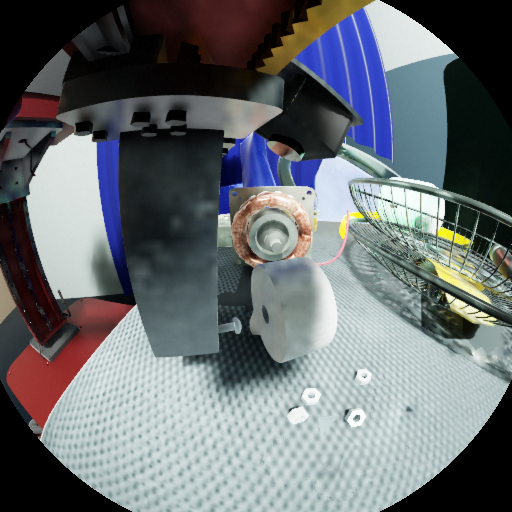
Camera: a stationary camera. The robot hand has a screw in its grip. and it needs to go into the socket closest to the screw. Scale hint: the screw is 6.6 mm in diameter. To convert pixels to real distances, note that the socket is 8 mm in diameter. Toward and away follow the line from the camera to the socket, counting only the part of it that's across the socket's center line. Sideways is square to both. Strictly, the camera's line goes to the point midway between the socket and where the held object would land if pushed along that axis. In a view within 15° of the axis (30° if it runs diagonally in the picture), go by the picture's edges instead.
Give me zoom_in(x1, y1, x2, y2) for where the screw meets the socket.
zoom_in(190, 270, 290, 370)
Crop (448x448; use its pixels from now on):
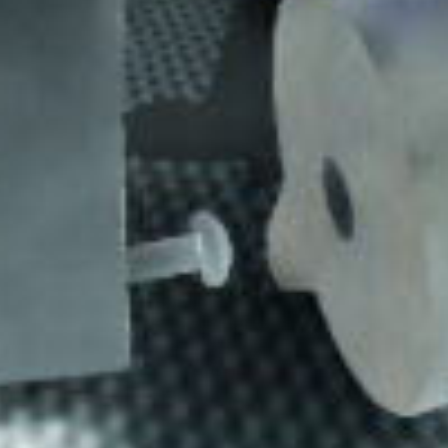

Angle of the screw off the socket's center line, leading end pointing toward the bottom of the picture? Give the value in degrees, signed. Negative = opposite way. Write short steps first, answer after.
Leading end at [227, 244]
10 mm back along its center line: [116, 267]
If it were straight, that would be at [116, 266]
The difference has a component of 0.7 px toward the bottom of the picture
At about 11.33 px/mm, that's 0.7 / 11.33 = 0.1 mm
Its tail end leans asin(0.1 / 10) = 1° that way, so its leading end points toward the top of the picture
Answer: -1

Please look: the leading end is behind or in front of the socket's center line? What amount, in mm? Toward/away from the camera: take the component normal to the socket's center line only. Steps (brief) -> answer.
Leading end at [227, 244], socket at [337, 199]
Gap along the axis ≈ 10.1 mm
Pushed straight in, it lands at [335, 220]
Its miss has a component of 6.9 px away from the viewer
Scale that way ≈ 2.88 px/mm
Offset = 6.9 / 2.88 = 2.4 mm
Answer: 2.4 mm behind

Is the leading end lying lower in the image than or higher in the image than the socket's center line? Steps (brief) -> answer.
Leading end at [227, 244], socket at [337, 199]
Gap along the axis ≈ 10.1 mm
Pushed straight in, it lands at [335, 220]
Its miss has a component of 20.2 px toward the bottom of the picture
Scale that way ≈ 10.98 px/mm
Offset = 20.2 / 10.98 = 1.8 mm
Answer: lower
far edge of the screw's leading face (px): [222, 245]
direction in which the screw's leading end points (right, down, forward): [0.95, -0.15, 0.28]
